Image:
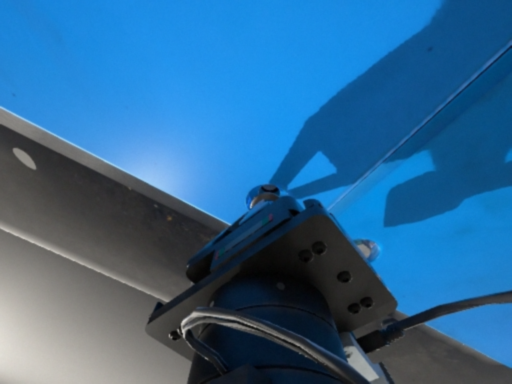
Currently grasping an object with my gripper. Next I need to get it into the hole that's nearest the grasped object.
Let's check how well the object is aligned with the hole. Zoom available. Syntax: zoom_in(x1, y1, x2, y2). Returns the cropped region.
zoom_in(230, 180, 330, 280)
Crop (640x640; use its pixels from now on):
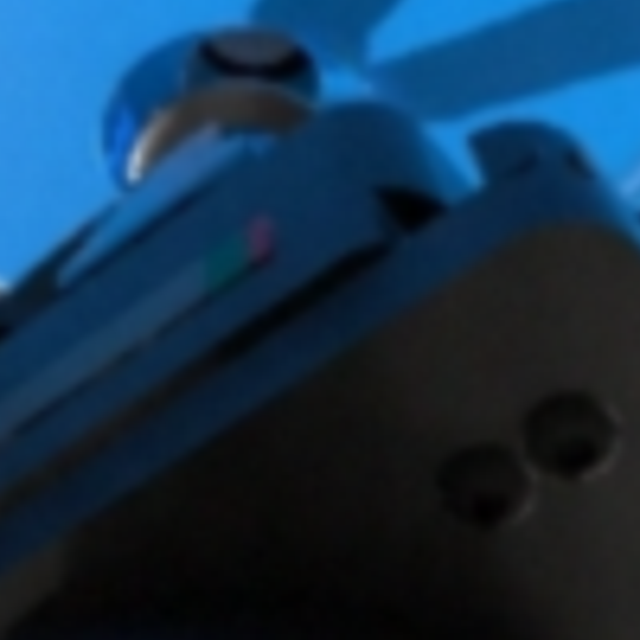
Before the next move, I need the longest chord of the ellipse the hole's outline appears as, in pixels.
284
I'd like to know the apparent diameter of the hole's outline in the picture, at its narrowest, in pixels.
223
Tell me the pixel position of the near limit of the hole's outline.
(258, 29)
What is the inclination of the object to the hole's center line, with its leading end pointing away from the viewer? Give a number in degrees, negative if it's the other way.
5
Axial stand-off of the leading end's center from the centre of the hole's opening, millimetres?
5.9 mm
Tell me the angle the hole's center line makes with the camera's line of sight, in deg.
38
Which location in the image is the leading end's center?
(240, 171)
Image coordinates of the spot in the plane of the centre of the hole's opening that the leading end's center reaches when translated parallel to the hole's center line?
(244, 145)
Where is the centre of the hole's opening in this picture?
(242, 147)
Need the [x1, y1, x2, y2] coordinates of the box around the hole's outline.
[103, 29, 385, 253]
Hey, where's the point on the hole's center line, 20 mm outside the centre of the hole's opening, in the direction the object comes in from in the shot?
(230, 241)
